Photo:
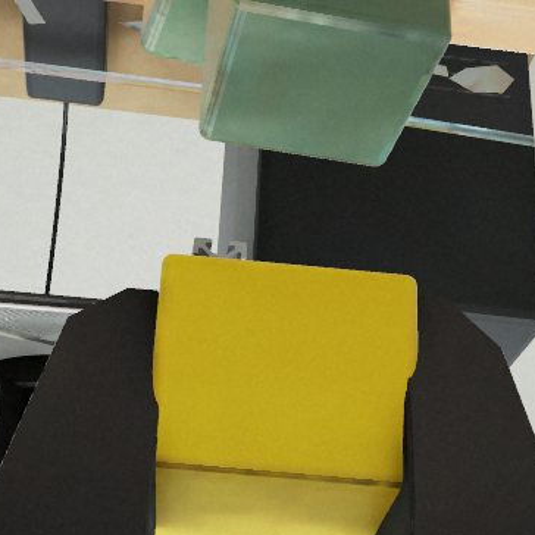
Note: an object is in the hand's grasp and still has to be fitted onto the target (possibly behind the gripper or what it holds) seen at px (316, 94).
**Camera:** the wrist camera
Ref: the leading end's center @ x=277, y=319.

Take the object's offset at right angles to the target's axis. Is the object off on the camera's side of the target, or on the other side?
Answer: the other side
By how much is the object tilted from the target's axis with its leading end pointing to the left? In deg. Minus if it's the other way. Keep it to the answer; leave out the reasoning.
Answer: 0
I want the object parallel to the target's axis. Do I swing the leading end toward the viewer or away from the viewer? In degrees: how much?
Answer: 0°
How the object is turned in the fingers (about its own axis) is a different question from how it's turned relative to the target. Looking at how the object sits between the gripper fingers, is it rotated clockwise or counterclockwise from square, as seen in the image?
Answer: Clockwise
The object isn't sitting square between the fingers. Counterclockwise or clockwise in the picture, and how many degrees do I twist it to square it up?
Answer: Counterclockwise, 2°
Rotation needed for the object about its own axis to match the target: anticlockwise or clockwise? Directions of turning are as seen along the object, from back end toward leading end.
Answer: Clockwise
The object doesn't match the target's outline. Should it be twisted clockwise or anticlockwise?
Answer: clockwise
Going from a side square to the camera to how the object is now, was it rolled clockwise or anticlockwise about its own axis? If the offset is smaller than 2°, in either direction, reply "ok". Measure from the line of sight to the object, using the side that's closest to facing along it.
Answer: Clockwise
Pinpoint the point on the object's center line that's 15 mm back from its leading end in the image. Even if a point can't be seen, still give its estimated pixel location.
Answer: x=272, y=428
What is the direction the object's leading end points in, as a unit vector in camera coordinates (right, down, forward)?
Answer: [0.07, -0.90, 0.44]
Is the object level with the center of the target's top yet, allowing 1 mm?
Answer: No
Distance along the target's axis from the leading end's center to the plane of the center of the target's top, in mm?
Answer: 33 mm
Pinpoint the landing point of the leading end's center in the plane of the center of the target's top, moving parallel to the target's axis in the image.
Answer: x=286, y=110
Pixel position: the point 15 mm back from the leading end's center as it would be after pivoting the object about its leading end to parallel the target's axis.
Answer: x=272, y=428
